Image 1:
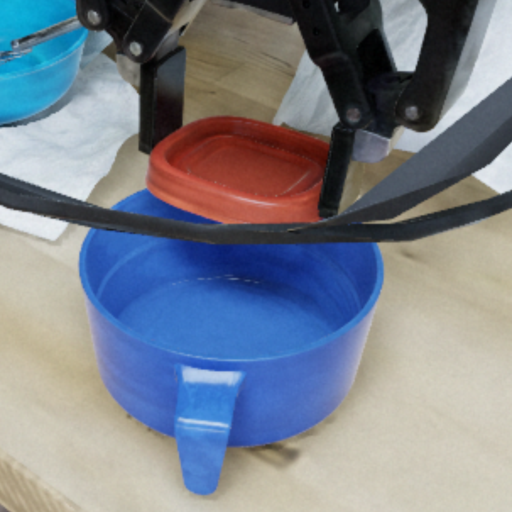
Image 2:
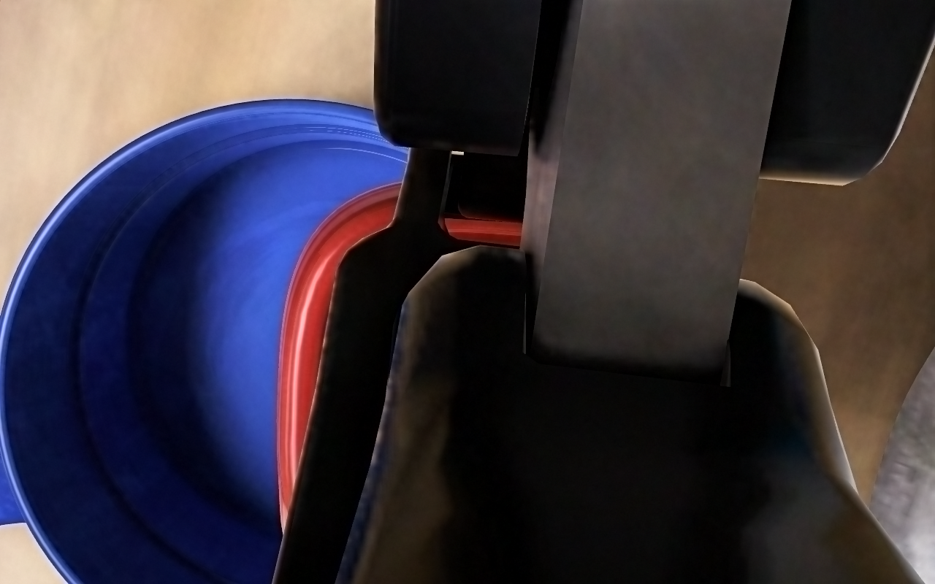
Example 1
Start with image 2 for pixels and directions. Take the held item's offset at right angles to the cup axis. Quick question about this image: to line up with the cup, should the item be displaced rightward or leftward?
It should be displaced leftward.
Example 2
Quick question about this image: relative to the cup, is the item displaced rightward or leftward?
It's displaced rightward.
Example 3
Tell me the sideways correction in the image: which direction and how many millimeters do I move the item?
Left, 29 mm
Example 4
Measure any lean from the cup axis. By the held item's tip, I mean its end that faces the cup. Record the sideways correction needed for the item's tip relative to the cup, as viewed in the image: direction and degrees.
Right, 9°
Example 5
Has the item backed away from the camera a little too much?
No
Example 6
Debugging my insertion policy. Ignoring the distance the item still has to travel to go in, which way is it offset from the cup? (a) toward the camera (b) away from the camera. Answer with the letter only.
a
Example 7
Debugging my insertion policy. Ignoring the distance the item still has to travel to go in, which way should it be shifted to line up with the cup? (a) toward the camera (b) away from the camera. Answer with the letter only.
b
